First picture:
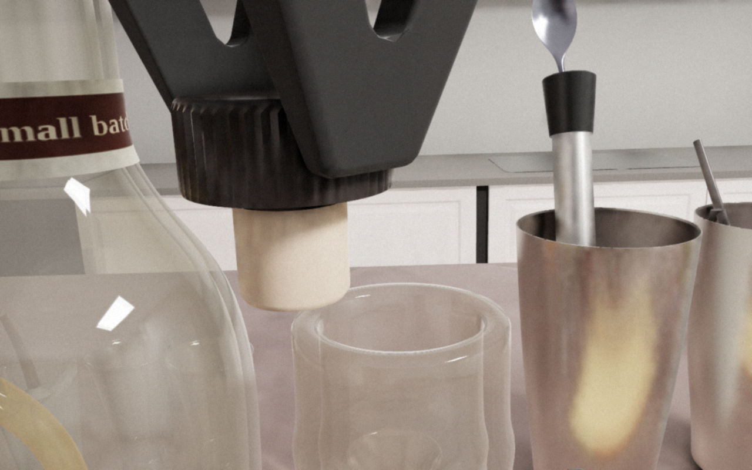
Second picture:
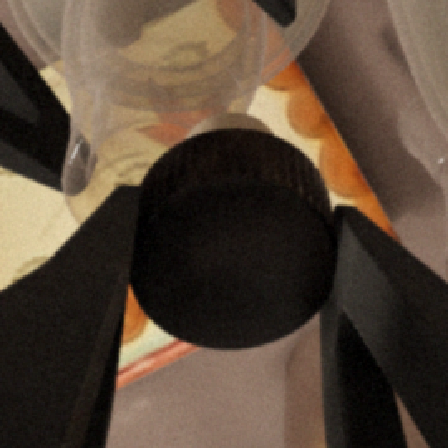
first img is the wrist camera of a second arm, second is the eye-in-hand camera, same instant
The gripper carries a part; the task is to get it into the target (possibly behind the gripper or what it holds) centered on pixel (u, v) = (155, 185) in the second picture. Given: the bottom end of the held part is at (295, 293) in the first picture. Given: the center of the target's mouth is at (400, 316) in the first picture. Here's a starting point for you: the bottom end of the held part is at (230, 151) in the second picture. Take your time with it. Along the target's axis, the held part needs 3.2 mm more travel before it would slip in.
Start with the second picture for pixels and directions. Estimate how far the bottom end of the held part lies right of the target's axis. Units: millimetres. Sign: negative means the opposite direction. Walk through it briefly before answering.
Leading end at (230, 151), target at (155, 185)
Gap along the axis ≈ 3.2 mm
Pushed straight in, it lands at (229, 140)
Its miss has a component of 74.1 px right
Scale that way ≈ 6.2 px/mm
Offset = 74.1 / 6.2 = 12.0 mm
So: 12.0
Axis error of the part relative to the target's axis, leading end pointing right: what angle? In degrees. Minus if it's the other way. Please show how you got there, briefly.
Leading end at (230, 151)
20 mm back along its center line: (233, 233)
If it were straight, that would be at (235, 234)
The difference has a component of 2.0 px left
At about 7.25 px/mm, that's 2.0 / 7.25 = 0.3 mm
Its rear end leans asin(0.3 / 20) = 1° that way, so its leading end points right
So: 1
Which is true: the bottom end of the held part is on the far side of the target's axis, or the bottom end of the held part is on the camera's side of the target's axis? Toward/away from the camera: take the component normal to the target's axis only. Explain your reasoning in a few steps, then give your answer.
The second picture: leading end at (230, 151), target at (155, 185)
The first picture: leading end at (295, 293), target at (400, 316)
Let g be the gap along the axis, d the offset away from the second picture's camera, and s the offset to the right in the second picture
s ≈ 12.0 mm
In the second picture it looks -5.6 mm out along the axis: 0.59 g + 0.81 d - 0.05 s = -5.6
In the first picture it looks 3.5 mm out along the axis: 0.93 g + 0.28 d + 0.24 s = 3.5
Solving: g = 3.2 mm, d = -8.5 mm
So: Camera's side
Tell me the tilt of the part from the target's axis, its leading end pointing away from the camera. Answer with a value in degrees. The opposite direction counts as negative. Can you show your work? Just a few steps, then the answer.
If it were straight, the part would be seen about 34° from end-on
It's seen about 34° from end-on
Its rear end leans 34 - 34 = 0°
So: 0
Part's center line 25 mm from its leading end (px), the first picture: (284, 111)
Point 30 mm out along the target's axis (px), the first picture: (395, 94)
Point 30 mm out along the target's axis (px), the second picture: (145, 322)
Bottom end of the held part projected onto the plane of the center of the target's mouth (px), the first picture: (296, 314)
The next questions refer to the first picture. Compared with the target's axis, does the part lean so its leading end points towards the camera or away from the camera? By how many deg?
Away, 1 deg
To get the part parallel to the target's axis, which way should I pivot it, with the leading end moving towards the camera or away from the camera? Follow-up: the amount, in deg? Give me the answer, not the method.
Towards, 1 deg
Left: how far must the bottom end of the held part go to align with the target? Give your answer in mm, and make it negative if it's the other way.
-14.4
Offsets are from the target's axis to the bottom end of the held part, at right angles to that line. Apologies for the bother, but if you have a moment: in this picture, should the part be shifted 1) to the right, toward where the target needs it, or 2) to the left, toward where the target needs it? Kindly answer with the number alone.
1
